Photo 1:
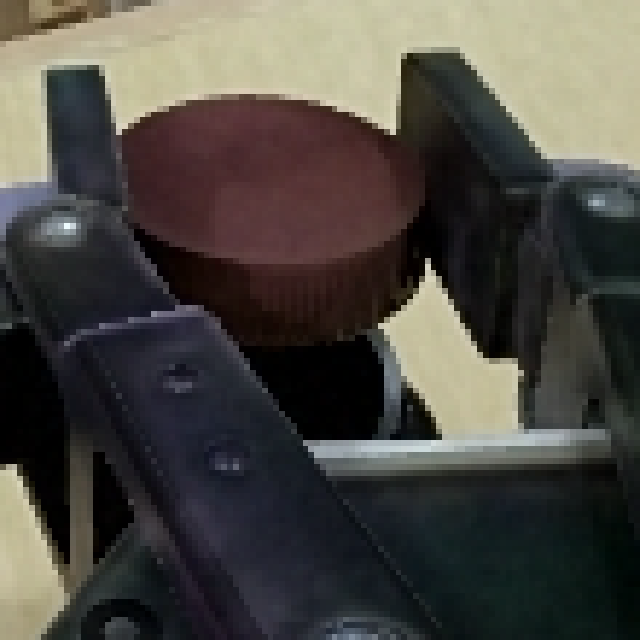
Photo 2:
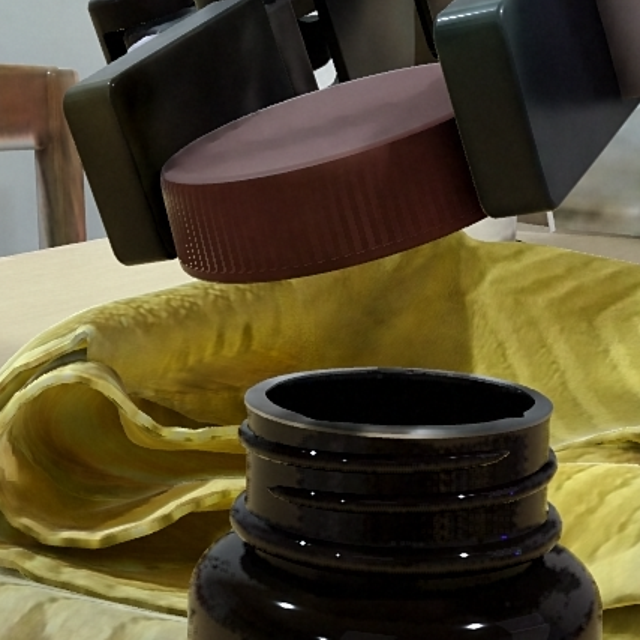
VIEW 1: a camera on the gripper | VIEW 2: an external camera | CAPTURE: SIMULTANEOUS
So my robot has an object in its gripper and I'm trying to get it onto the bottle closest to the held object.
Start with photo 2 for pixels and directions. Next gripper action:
Swing the object's back end 17° right and 9° farther from the camera, pivoting on its bottom. Move the object 4.4 mm right and 4.7 mm farther from the camera. Then guide it straight on.
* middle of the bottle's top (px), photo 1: [268, 382]
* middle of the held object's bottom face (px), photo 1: [258, 242]
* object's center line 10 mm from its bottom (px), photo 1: [261, 174]
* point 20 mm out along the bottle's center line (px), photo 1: [253, 291]
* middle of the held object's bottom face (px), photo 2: [362, 210]
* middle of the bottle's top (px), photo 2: [398, 396]
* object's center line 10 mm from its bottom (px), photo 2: [337, 124]
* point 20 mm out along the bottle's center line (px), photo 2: [402, 220]
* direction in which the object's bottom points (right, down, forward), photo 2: [0.28, 0.93, 0.23]
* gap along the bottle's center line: 21.5 mm
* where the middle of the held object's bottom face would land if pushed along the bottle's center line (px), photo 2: [358, 403]
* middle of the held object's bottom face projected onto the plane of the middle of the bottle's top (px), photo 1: [274, 342]
